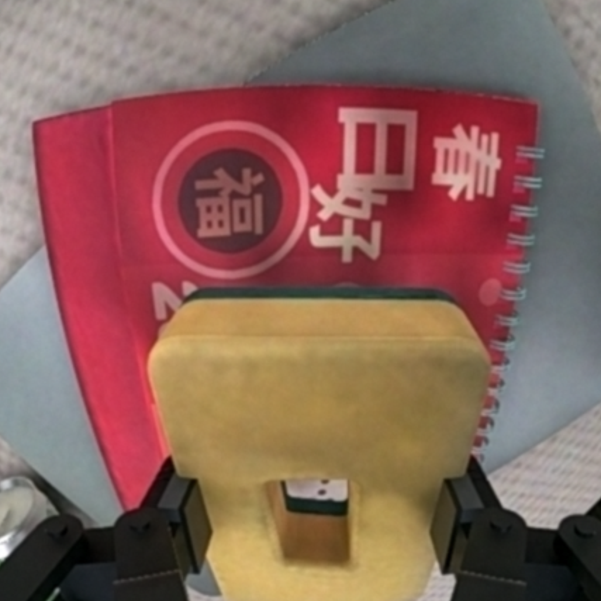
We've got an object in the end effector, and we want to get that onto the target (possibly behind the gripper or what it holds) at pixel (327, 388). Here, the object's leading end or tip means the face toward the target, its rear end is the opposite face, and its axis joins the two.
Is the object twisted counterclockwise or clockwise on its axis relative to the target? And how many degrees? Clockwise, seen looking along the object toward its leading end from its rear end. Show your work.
Across its leading end, its midline runs from [205, 451] to [433, 452]
Matched to the target, that would run from [205, 450] to [433, 453]
So it's rolled about 1° counterclockwise
Answer: Counterclockwise, 1 degree
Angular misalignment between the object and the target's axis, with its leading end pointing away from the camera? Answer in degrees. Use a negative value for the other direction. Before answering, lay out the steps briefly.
If it were straight, the object would be seen about 42° from end-on
It's seen about 44° from end-on
Its rear end leans 44 - 42 = 2° away from the camera, so its leading end points towards the camera
Answer: -2
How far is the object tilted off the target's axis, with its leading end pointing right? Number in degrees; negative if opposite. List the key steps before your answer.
Leading end at [319, 454]
20 mm back along its center line: [319, 504]
If it were straight, that would be at [326, 501]
The difference has a component of 7.5 px left
At about 3.63 px/mm, that's 7.5 / 3.63 = 2.1 mm
Its rear end leans asin(2.1 / 20) = 6° that way, so its leading end points right
Answer: 6
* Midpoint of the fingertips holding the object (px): [320, 466]
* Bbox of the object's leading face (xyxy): [177, 286, 464, 550]
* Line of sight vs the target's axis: 34 degrees
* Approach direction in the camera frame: [-0.10, -0.42, 0.90]
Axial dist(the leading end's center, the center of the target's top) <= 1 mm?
No
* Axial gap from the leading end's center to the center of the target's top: 34.4 mm
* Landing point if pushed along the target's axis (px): [311, 393]
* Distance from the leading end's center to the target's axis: 6.3 mm
